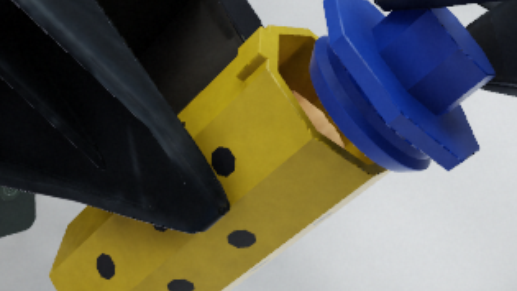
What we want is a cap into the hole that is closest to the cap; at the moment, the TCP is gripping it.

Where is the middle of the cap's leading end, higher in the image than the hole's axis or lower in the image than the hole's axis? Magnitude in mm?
lower, 7 mm
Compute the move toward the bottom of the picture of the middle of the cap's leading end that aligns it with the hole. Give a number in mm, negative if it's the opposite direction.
-7
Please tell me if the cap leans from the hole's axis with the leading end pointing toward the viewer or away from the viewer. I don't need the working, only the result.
toward
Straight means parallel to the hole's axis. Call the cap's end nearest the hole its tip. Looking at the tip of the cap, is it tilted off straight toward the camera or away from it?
Toward
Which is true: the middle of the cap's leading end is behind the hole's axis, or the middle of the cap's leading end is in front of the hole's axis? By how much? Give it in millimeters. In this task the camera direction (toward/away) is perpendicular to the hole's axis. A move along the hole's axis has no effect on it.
in front, 11 mm
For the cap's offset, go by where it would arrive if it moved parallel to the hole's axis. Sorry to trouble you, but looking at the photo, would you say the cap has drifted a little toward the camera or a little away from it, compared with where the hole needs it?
toward
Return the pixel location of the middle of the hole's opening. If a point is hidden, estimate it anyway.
(337, 95)
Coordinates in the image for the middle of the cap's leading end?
(362, 111)
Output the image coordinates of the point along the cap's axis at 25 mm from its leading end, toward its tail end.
(444, 43)
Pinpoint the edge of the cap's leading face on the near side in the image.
(340, 133)
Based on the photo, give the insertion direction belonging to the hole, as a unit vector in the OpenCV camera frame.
[-0.71, 0.59, 0.39]
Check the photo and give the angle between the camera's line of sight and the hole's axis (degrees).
67 degrees
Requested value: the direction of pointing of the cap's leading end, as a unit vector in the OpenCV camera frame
[-0.72, 0.60, 0.36]
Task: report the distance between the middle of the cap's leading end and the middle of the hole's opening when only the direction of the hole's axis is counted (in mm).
7 mm
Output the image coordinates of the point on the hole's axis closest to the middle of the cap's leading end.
(357, 79)
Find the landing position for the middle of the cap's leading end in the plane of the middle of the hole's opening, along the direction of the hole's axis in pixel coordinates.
(341, 128)
